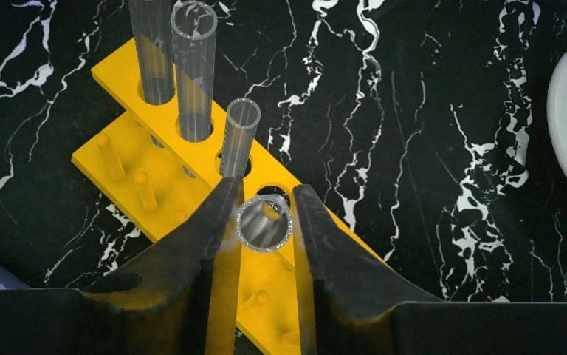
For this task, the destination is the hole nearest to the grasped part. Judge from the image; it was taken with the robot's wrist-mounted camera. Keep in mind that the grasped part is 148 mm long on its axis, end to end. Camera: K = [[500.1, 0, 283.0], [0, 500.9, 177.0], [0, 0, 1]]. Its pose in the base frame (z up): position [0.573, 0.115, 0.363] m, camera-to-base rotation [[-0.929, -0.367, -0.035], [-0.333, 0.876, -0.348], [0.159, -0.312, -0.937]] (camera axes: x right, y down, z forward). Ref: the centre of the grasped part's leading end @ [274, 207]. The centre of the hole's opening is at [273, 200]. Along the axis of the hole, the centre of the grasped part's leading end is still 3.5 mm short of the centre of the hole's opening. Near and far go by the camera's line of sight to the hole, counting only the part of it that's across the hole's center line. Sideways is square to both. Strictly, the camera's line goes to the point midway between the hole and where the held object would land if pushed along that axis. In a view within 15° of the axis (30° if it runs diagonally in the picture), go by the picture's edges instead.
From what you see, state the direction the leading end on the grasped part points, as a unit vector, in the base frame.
[-0.05, -0.32, -0.95]
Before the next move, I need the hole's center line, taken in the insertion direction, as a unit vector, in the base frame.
[0.00, 0.00, -1.00]
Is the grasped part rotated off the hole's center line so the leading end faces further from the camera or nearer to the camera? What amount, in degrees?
19 deg further
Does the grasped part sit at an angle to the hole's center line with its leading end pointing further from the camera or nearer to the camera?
Further
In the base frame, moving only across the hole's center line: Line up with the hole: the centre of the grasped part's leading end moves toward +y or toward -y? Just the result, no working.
-y
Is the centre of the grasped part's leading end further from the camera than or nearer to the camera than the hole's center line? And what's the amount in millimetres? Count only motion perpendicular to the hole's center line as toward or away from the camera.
4.8 mm nearer
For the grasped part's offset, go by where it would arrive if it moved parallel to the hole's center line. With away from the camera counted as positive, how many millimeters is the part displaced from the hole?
-4.8 mm
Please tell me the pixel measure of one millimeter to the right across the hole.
1.8
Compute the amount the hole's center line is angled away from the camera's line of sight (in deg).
18
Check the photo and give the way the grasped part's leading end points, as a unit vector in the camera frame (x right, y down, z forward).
[0.00, 0.03, 1.00]
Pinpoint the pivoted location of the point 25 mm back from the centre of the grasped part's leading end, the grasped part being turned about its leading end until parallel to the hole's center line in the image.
[280, 194]
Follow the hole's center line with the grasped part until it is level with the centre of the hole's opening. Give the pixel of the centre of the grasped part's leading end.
[273, 208]
